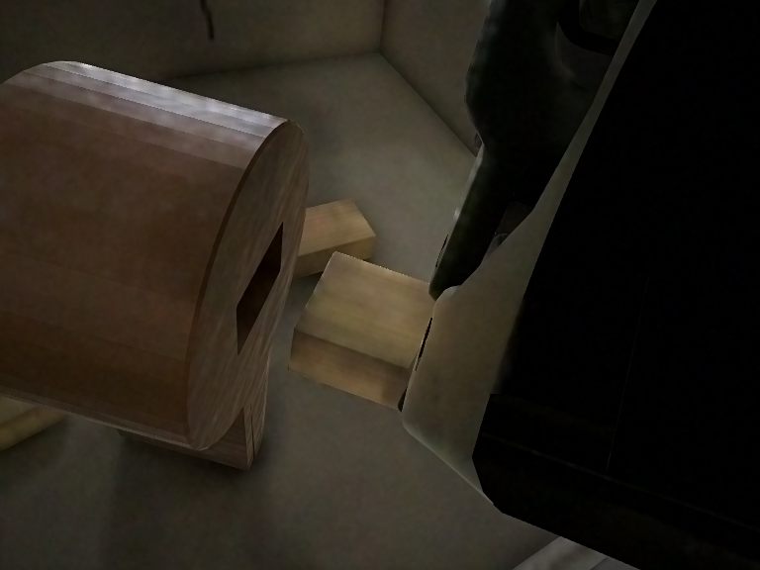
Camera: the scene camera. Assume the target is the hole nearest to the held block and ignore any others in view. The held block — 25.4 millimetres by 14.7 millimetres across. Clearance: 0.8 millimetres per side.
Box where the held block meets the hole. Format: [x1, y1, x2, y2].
[170, 170, 450, 450]
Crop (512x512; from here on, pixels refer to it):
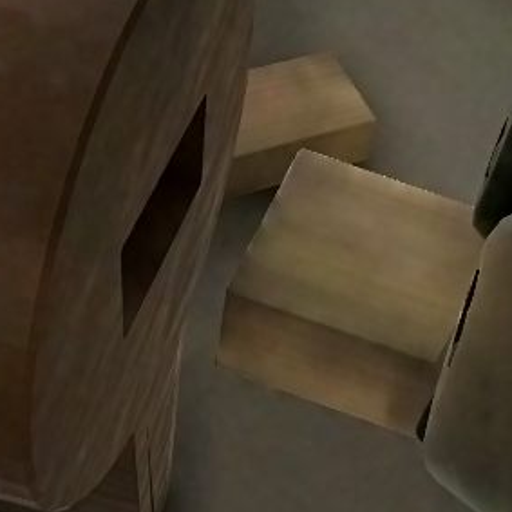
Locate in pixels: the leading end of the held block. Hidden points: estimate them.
(258, 252)
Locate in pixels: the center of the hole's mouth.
(166, 212)
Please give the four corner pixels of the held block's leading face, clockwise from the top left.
(300, 144), (284, 223), (212, 368), (224, 289)
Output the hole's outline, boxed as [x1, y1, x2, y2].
[120, 90, 207, 342]
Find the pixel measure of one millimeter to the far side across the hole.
1.9
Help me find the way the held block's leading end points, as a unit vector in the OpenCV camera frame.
[-0.94, -0.33, 0.03]
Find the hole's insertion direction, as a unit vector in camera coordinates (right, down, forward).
[-0.96, -0.27, 0.00]
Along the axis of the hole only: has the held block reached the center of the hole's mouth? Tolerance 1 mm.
No
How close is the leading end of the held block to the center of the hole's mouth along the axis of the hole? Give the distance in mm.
11.4 mm
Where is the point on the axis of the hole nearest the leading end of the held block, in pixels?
(259, 238)
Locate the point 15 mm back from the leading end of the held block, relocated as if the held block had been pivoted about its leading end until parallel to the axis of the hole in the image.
(378, 285)
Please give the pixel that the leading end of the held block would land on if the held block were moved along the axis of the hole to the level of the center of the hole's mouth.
(167, 227)
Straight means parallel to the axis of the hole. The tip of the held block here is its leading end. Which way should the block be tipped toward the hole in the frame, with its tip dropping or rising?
dropping
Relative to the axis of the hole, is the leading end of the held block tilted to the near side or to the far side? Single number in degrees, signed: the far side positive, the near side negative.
+1.4
